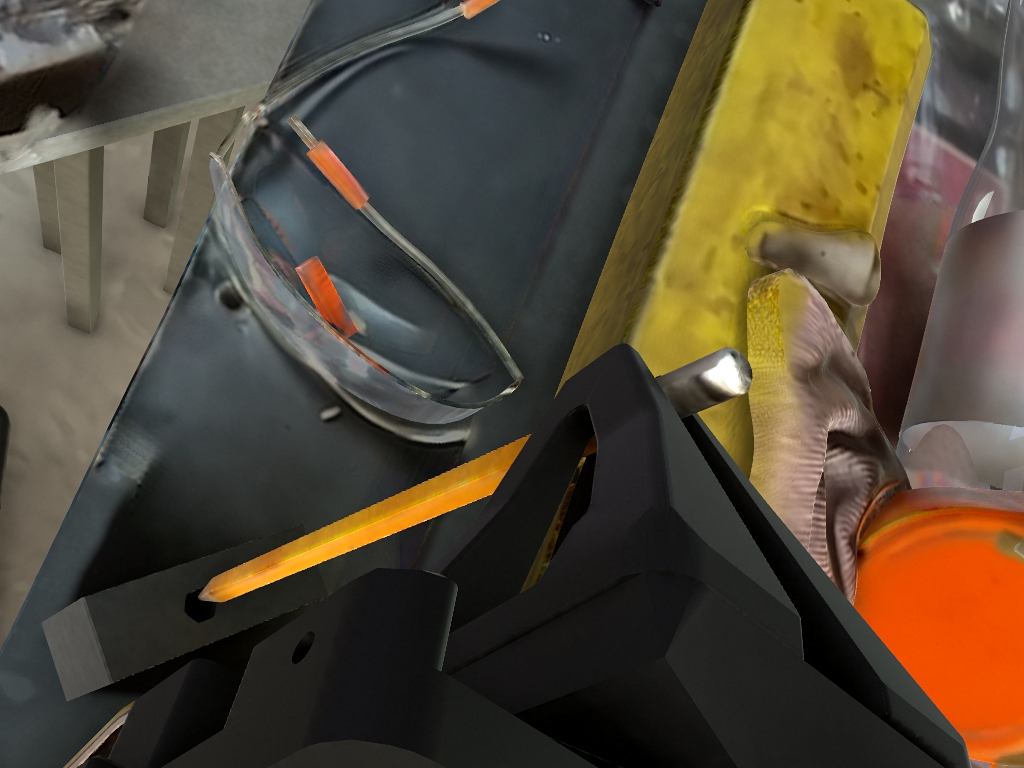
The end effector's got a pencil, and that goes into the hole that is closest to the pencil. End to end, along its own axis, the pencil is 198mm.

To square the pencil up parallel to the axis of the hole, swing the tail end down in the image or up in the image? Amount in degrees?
Up, 1°

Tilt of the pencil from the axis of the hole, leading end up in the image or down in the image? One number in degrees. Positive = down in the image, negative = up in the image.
-1

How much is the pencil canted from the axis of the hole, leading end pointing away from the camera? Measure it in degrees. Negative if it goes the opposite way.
+1

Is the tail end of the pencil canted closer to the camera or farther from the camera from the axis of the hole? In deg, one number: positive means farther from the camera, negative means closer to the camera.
-1

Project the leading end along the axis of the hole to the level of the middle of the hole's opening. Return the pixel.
(196,599)

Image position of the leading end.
(199,598)

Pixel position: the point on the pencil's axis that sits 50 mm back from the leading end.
(277,564)

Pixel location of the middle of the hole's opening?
(200,604)

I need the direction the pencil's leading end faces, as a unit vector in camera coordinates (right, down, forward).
[-0.62, 0.32, 0.71]

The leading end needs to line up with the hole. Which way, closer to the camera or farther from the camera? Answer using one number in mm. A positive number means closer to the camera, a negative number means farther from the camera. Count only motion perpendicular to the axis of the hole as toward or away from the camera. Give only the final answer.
-0.4

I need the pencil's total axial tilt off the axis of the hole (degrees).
2°
